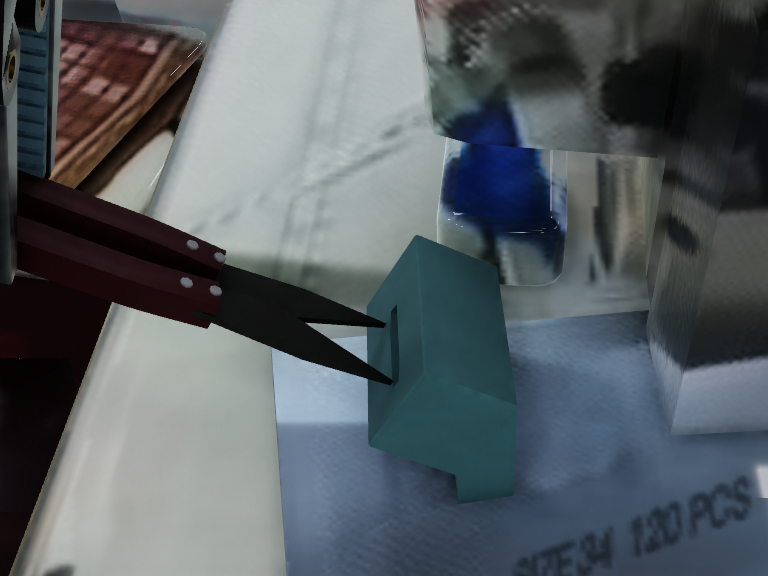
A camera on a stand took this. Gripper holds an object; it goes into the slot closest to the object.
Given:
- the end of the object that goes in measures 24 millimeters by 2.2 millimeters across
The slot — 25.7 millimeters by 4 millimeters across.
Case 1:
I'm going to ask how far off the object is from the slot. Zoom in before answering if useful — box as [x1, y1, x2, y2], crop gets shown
[70, 120, 510, 560]
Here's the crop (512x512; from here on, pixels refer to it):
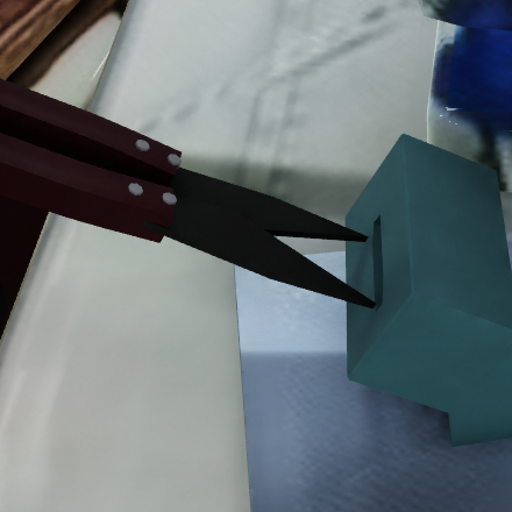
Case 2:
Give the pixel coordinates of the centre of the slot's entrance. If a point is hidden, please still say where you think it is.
x=377, y=261
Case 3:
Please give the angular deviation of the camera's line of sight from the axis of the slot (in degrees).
70°
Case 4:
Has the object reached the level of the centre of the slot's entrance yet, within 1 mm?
yes
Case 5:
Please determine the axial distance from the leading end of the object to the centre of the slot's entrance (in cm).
0.0 cm
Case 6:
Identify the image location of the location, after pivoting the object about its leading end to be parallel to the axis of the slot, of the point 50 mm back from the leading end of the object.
x=139, y=187
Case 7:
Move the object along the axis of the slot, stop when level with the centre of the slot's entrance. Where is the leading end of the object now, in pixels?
x=371, y=272
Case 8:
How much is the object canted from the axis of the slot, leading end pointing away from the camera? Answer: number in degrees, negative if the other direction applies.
-1
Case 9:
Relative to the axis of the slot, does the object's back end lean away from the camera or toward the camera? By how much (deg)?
away, 1°
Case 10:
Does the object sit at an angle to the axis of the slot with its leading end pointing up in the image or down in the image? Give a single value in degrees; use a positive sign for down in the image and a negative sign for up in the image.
0
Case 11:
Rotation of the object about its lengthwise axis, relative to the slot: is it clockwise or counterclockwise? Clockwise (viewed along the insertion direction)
counterclockwise
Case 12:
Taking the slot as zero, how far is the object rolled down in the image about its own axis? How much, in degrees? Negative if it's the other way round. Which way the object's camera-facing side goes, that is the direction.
-7
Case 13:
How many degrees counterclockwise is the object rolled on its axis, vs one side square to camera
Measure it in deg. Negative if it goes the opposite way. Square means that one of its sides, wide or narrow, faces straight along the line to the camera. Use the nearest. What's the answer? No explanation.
-33
